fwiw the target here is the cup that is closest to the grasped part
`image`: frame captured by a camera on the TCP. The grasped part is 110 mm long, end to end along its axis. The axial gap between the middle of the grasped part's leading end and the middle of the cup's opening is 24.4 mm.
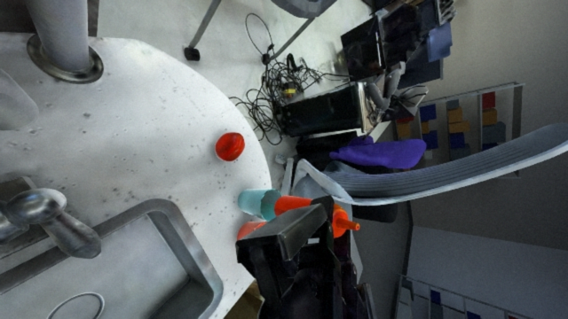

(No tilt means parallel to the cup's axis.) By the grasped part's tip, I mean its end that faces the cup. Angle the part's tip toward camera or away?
toward
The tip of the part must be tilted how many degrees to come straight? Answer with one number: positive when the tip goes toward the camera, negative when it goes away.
+15°
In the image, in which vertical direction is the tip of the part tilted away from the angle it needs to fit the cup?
Up
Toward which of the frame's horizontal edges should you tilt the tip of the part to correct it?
Toward the bottom edge
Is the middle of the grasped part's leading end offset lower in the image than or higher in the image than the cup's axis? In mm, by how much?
0.1 mm lower
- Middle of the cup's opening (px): [272, 205]
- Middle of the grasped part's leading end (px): [284, 207]
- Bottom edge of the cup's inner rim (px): [269, 221]
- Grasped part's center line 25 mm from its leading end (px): [295, 211]
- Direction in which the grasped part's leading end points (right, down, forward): [-0.51, 0.02, 0.86]
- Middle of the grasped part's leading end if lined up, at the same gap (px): [284, 207]
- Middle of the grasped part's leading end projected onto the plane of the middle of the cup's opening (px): [272, 205]
